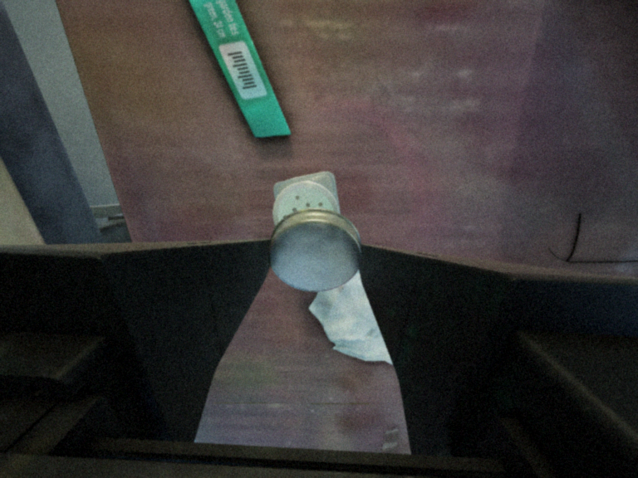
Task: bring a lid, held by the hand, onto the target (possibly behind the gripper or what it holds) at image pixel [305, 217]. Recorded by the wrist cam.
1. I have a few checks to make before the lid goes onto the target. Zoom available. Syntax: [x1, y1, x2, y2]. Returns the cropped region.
[230, 120, 430, 320]
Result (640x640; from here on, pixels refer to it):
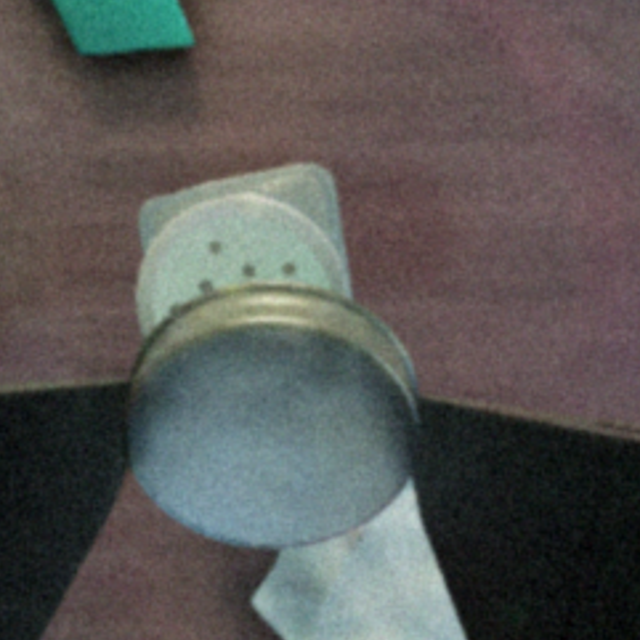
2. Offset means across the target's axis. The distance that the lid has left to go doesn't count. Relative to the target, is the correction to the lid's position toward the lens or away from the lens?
Toward the lens
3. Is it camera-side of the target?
No.
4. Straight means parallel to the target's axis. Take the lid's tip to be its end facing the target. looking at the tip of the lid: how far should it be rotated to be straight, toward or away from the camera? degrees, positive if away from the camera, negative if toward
+16.0°
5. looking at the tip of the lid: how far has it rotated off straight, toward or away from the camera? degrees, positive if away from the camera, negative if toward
-16.0°
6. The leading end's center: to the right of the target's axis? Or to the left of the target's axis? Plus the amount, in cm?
Right, 0.89 cm
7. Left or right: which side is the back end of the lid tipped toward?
Right
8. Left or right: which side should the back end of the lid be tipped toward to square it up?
Left
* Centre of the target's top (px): x=241, y=309
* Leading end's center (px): x=273, y=406
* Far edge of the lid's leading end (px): x=245, y=505
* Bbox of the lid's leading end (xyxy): [131, 276, 417, 508]
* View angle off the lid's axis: 37.1 degrees
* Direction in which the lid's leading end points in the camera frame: [0.02, -0.57, 0.82]
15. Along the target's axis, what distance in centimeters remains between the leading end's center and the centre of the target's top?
Unclear when looking along the axis: roughly 1.20 to 2.50 cm. A side view would settle it.
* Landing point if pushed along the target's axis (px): x=277, y=367
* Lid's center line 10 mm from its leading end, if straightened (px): x=271, y=431
